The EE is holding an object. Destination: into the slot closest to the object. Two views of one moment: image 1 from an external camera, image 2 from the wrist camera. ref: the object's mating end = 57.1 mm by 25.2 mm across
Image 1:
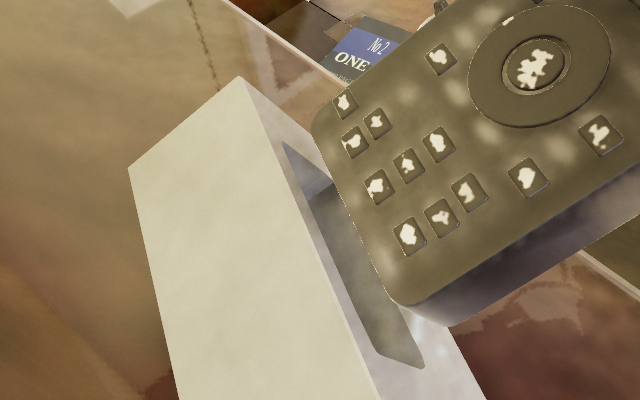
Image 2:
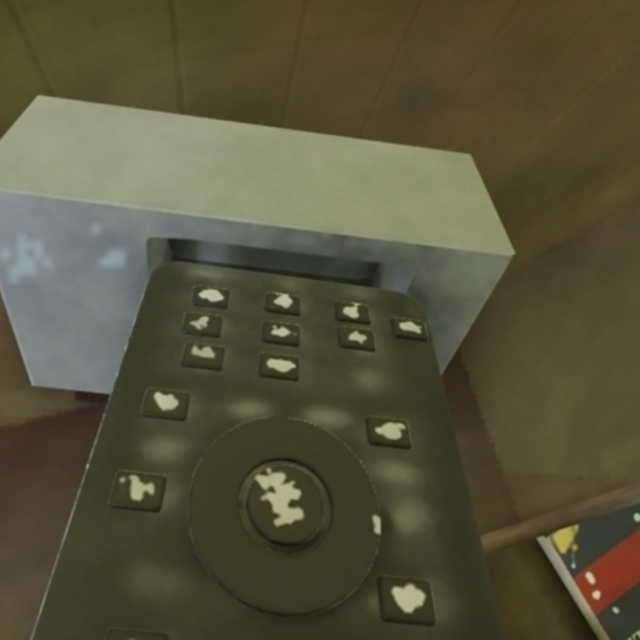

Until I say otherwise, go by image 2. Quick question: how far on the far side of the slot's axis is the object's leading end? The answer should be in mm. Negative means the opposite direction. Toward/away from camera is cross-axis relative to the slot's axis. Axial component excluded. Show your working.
Image 2: leading end at (282,311), slot at (275,294)
Image 1: leading end at (368,223), slot at (351,249)
Let g be the gap along the axis, d the offset away from image 2's camera, and s the offset to the right in image 2
s ≈ 1.8 mm
In image 2 it looks 3.6 mm out along the axis: 0.72 g + 0.69 d - 0.01 s = 3.6
In image 1 it looks 6.8 mm out along the axis: 0.96 g + 0.24 d + 0.11 s = 6.8
Solving: g = 7.5 mm, d = -2.6 mm
Answer: -2.6
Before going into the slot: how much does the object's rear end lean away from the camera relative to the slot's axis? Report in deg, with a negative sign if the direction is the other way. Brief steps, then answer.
Leading end at (282,311)
50 mm back along its center line: (272,550)
If it were straight, that would be at (273,553)
The difference has a component of 2.4 px towards the camera
At about 2.32 px/mm, that's 2.4 / 2.32 = 1.0 mm
Its rear end leans asin(1.0 / 50) = 1° that way, so its leading end points away from the camera
Answer: -1
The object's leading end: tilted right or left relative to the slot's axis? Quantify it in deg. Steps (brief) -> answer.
Leading end at (282,311)
50 mm back along its center line: (272,550)
If it were straight, that would be at (273,553)
The difference has a component of 0.6 px left
At about 6.54 px/mm, that's 0.6 / 6.54 = 0.1 mm
Its rear end leans asin(0.1 / 50) = 0° that way
Answer: 0 degrees
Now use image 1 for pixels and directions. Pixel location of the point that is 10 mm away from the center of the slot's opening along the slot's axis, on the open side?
(385,226)
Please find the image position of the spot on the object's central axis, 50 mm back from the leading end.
(559,89)
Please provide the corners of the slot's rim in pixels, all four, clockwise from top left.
(278,137), (335,180), (430,373), (374,352)
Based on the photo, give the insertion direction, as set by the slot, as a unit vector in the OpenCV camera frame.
[-0.78, 0.57, 0.26]
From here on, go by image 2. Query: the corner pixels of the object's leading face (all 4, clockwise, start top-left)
(164,256), (413,290), (382,358), (163,329)
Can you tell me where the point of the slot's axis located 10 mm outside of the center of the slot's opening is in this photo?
(273,326)
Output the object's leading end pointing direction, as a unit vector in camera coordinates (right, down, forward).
[0.05, -0.67, 0.74]
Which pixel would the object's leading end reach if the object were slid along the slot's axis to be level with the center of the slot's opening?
(283,287)
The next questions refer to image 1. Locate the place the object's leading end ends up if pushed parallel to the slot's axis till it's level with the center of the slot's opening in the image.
(343,241)
